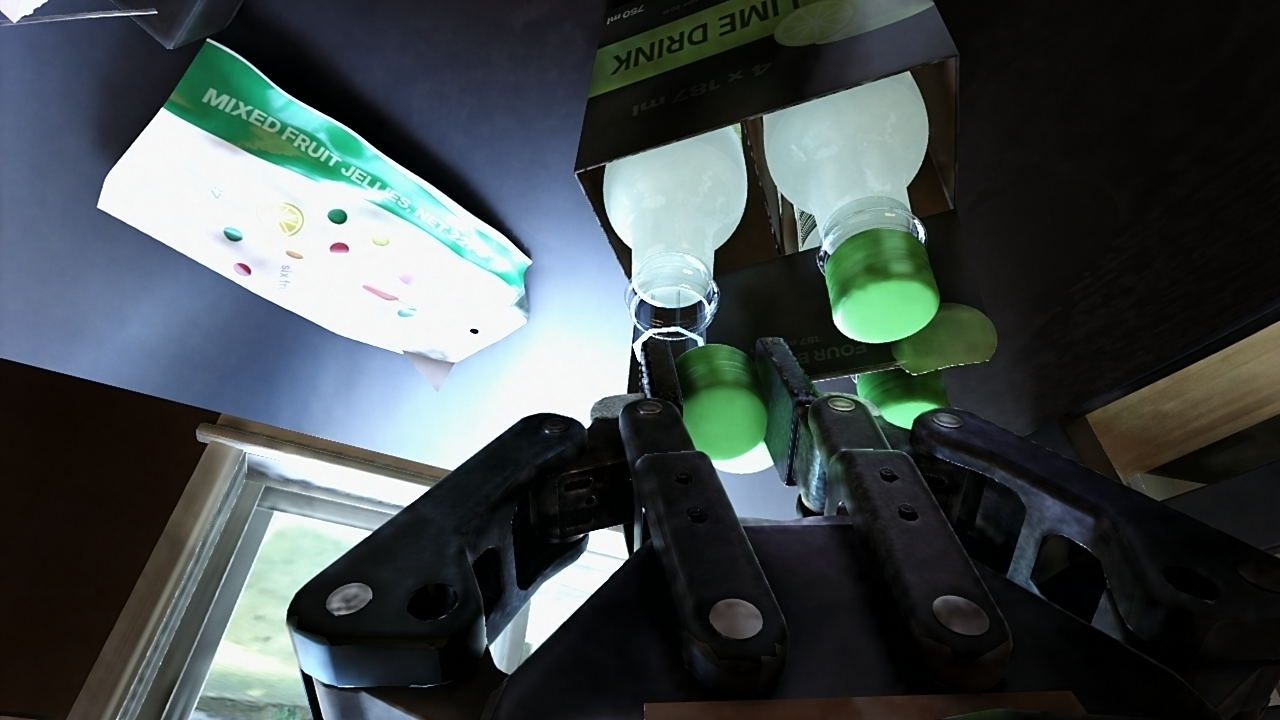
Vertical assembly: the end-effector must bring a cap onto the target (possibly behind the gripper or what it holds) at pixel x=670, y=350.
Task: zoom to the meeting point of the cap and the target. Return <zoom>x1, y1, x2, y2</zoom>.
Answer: <zoom>610, 250, 860, 500</zoom>
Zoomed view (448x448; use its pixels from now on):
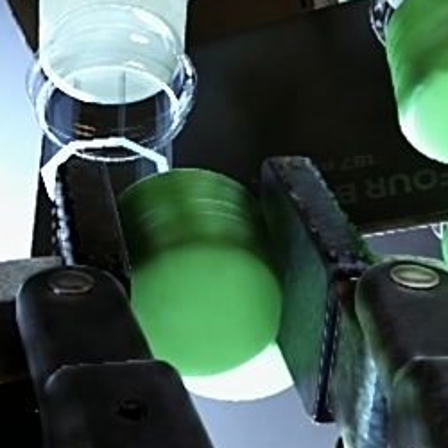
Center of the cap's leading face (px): (180, 239)
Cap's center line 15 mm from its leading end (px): (195, 300)
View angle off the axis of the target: 50.8°
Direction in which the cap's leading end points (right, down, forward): [-0.05, -0.52, 0.85]
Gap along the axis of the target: 12 mm
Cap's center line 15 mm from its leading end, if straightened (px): (182, 326)
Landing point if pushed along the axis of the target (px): (178, 176)
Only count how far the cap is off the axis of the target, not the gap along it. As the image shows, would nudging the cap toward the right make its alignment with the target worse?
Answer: Yes
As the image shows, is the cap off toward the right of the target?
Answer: Yes
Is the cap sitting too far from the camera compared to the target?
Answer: No
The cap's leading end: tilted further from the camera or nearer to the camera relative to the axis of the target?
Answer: Further
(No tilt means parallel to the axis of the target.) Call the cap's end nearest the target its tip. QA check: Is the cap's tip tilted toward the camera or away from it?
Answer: The tip is tilted 20.2° away from the camera.
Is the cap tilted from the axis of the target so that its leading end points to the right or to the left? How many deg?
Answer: Left, 6.5°
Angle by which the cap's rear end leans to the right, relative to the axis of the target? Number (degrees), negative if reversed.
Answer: +6.5
